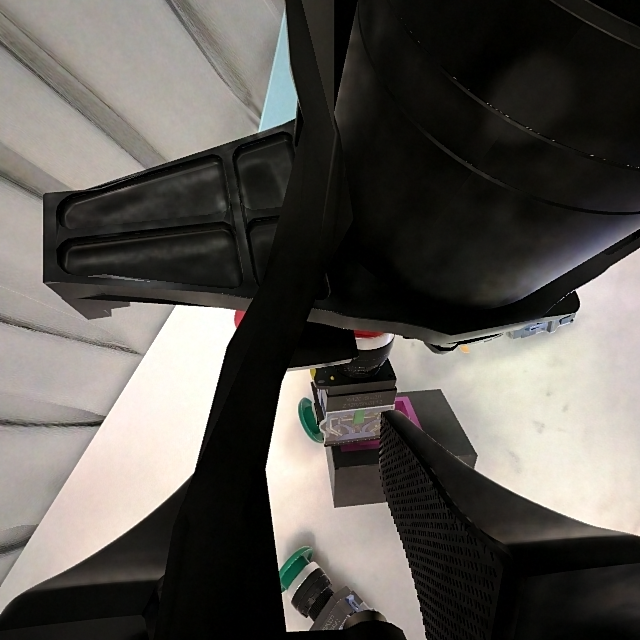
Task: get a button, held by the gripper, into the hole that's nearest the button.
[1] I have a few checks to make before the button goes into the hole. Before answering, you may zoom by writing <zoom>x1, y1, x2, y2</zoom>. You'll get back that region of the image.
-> <zoom>160, 210, 470, 520</zoom>
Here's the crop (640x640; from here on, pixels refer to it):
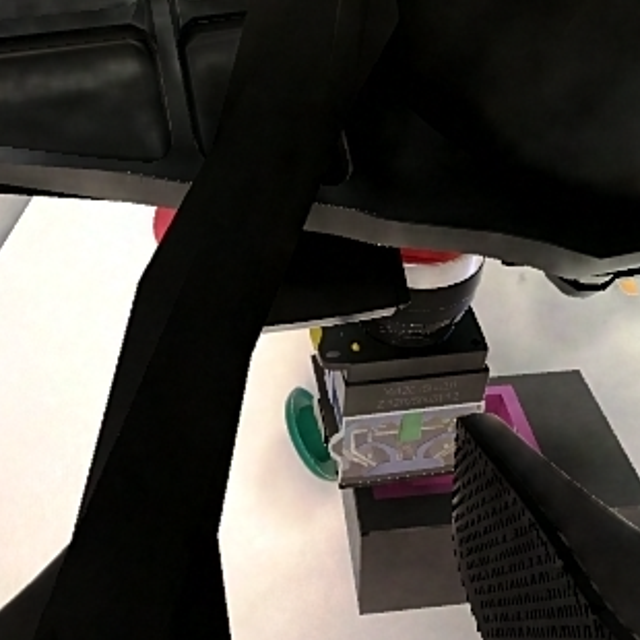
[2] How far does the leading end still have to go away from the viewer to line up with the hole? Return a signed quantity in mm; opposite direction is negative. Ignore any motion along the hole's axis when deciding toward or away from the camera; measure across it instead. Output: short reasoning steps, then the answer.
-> Leading end at [390, 432], hole at [448, 437]
Gap along the axis ≈ 15.0 mm
Pushed straight in, it lands at [389, 474]
Its miss has a component of 42.4 px toward the viewer
Scale that way ≈ 2.84 px/mm
Offset = 42.4 / 2.84 = 14.9 mm
Answer: 14.9
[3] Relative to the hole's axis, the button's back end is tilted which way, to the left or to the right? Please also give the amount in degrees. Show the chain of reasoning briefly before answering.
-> Leading end at [390, 432]
50 mm back along its center line: [410, 278]
If it were straight, that would be at [396, 266]
The difference has a component of 15.2 px to the right
At about 4.66 px/mm, that's 15.2 / 4.66 = 3.3 mm
Its back end leans asin(3.3 / 50) = 4° that way, so its leading end points to the left
Answer: right, 4°
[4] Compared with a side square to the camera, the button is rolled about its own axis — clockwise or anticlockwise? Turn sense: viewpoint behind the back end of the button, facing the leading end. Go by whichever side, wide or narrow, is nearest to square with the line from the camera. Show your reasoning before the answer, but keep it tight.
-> Across its leading end, its midline runs from [326, 440] to [453, 425]
Square to the camera, that would run from [326, 422] to [456, 442]
So it's rolled about 20° anticlockwise
Answer: anticlockwise
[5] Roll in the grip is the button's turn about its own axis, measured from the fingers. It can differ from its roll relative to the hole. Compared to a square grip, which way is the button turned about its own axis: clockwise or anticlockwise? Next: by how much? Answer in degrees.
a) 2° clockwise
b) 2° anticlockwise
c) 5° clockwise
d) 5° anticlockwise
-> c
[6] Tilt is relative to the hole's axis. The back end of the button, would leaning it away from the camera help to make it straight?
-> Yes
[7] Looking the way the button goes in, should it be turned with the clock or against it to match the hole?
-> With it
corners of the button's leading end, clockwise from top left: [316, 395], [437, 382], [471, 472], [337, 490]
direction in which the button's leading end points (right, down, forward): [-0.04, 0.81, 0.59]
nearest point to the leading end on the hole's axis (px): [451, 396]
